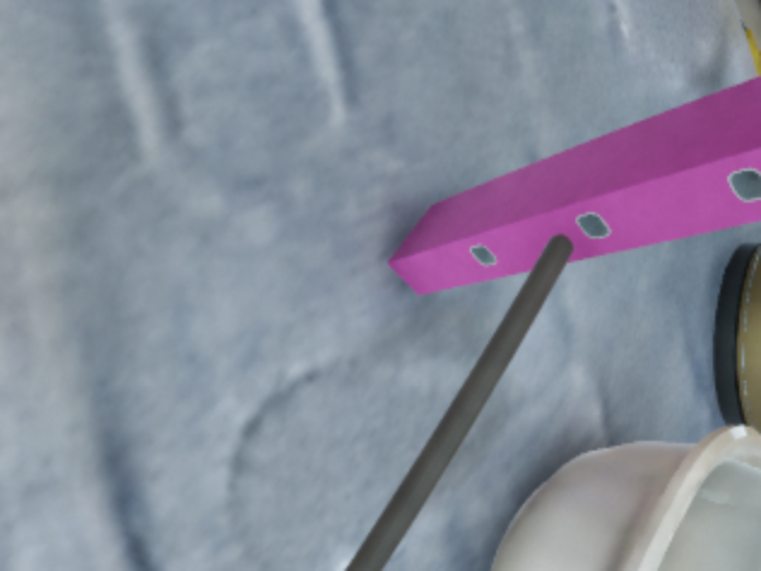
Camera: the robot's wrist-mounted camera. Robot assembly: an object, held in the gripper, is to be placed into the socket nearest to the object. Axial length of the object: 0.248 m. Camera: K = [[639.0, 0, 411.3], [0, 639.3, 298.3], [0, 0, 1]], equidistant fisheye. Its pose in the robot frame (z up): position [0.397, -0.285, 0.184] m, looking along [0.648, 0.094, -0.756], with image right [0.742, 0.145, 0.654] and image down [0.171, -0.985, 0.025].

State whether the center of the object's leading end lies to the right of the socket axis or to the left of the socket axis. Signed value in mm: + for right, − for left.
-4.6

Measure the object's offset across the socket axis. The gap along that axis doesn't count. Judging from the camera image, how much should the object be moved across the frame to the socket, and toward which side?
4.6 mm toward the right

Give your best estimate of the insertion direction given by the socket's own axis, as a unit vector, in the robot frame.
[0.55, 0.84, 0.00]

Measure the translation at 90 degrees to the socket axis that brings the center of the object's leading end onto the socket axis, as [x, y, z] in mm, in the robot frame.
[4.1, -2.7, 1.6]

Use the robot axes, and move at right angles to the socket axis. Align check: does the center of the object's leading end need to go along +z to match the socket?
Yes

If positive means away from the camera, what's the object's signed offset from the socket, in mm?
-2.2 mm

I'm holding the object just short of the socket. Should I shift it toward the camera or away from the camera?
I should shift it away from the camera.

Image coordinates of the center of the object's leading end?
[563, 241]

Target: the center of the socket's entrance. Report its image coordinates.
[593, 226]

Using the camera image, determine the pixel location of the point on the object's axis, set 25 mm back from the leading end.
[518, 319]

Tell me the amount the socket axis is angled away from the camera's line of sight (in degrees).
50

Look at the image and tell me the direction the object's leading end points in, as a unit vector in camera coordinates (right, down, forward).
[0.52, -0.74, 0.43]

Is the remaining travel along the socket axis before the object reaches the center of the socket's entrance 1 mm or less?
No
